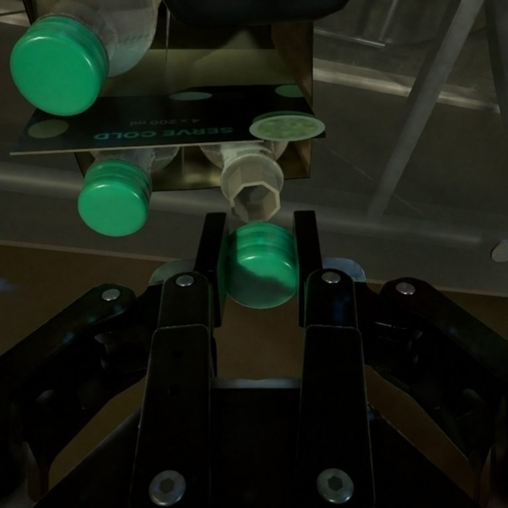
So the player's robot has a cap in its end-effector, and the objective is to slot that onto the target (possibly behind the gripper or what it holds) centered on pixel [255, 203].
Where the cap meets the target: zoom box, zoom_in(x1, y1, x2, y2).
zoom_in(190, 180, 340, 330)
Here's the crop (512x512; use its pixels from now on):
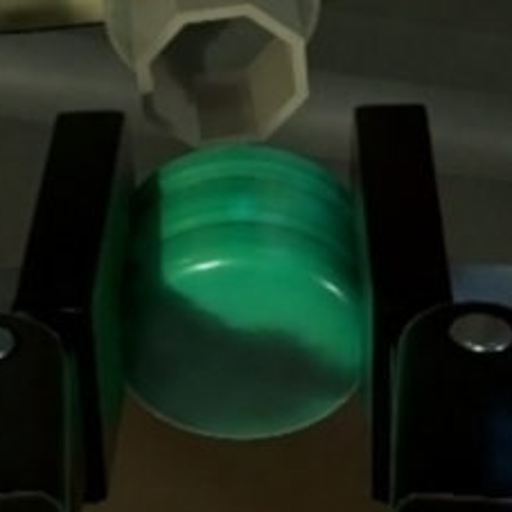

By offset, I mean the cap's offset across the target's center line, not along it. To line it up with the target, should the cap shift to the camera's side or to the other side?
the camera's side

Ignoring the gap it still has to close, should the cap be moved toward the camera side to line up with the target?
Yes

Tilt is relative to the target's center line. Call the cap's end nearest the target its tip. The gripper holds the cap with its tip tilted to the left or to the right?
The tip is tilted to the right.

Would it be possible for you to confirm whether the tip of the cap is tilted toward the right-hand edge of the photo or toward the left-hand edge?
It is tilted toward the right-hand edge.

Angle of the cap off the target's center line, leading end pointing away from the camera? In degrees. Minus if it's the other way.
1
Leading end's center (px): [241, 241]
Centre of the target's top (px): [223, 79]
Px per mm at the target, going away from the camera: 7.2
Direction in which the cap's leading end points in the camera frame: [0.01, -0.66, 0.75]
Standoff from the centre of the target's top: 24.6 mm
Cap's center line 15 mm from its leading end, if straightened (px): [256, 344]
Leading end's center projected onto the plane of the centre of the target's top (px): [220, 100]
